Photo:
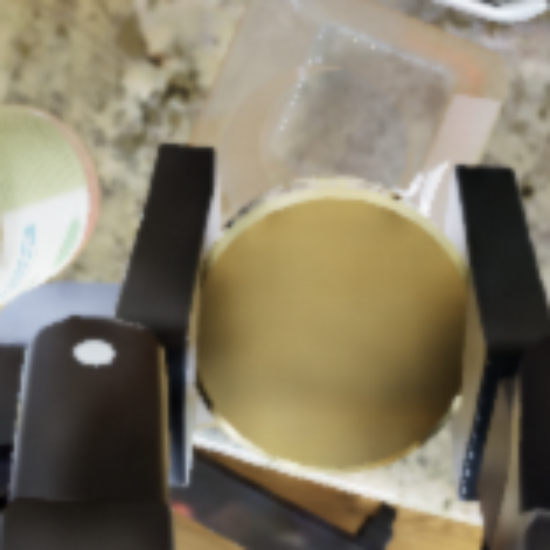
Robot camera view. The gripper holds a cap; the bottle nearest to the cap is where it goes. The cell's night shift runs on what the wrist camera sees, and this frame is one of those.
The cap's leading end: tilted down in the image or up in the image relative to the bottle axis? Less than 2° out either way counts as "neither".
neither

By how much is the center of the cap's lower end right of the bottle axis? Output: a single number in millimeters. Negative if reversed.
2

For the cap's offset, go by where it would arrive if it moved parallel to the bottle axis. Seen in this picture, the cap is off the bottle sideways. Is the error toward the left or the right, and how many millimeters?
Toward the right, 2 mm

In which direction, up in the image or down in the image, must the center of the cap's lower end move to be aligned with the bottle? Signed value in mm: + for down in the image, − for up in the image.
-16

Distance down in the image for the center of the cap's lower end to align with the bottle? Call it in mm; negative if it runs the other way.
-16

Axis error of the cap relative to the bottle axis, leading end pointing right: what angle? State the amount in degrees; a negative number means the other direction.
-5

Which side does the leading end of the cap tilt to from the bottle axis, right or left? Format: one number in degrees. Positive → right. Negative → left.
-5

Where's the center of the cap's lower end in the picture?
[329, 306]

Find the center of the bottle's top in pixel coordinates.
[317, 162]

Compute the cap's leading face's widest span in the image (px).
264 px

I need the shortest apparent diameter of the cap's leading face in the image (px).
255 px

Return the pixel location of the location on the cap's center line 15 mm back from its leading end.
[333, 333]

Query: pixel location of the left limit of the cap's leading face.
[197, 305]

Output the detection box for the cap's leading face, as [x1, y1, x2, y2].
[198, 176, 460, 431]

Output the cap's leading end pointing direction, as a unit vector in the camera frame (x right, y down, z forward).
[-0.01, 0.08, 1.00]

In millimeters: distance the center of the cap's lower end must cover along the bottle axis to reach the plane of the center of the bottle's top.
Unclear from nearly end-on: probably 9 to 24 mm. A side view would settle it.

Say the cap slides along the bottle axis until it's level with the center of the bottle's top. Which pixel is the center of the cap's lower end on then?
[335, 286]

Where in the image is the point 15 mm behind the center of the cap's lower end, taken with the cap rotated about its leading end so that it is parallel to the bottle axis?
[322, 334]
